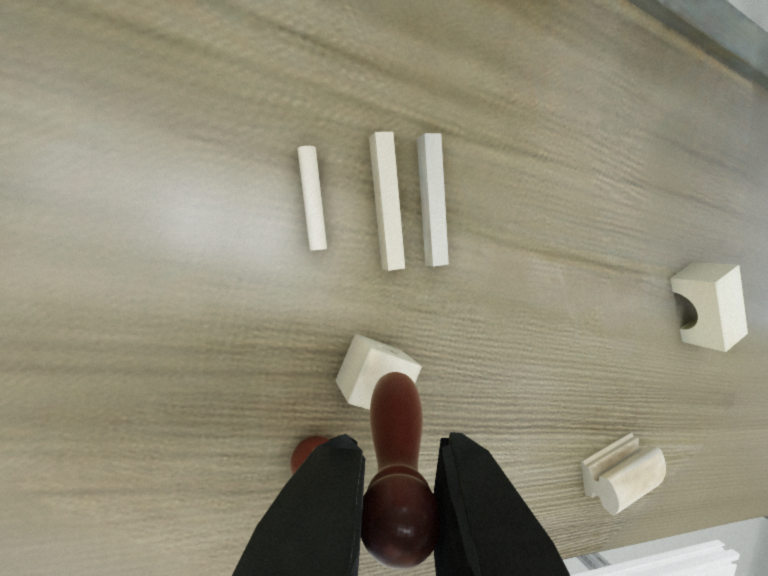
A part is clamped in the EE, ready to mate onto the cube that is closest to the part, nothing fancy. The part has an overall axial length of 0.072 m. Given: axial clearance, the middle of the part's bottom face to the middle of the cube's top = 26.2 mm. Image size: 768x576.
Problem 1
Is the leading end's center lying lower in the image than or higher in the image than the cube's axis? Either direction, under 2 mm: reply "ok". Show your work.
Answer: Leading end at (395, 391), cube at (386, 384)
Gap along the axis ≈ 26.2 mm
Pushed straight on, it lands at (374, 368)
Its miss has a component of 17.9 px toward the top of the picture
Scale that way ≈ 2.0 px/mm
Offset = 17.9 / 2.0 = 9.0 mm
So: higher
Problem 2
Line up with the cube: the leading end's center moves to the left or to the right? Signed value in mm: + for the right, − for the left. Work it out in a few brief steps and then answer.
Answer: Leading end at (395, 391), cube at (386, 384)
Gap along the axis ≈ 26.2 mm
Pushed straight on, it lands at (374, 368)
Its miss has a component of 12.5 px to the left
Scale that way ≈ 1.99 px/mm
Offset = 12.5 / 1.99 = 6.3 mm
So: 6.3
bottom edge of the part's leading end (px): (395, 410)
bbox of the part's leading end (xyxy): [374, 370, 416, 410]
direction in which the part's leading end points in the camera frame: [0.02, -0.14, 0.99]
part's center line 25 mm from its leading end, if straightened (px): (423, 421)
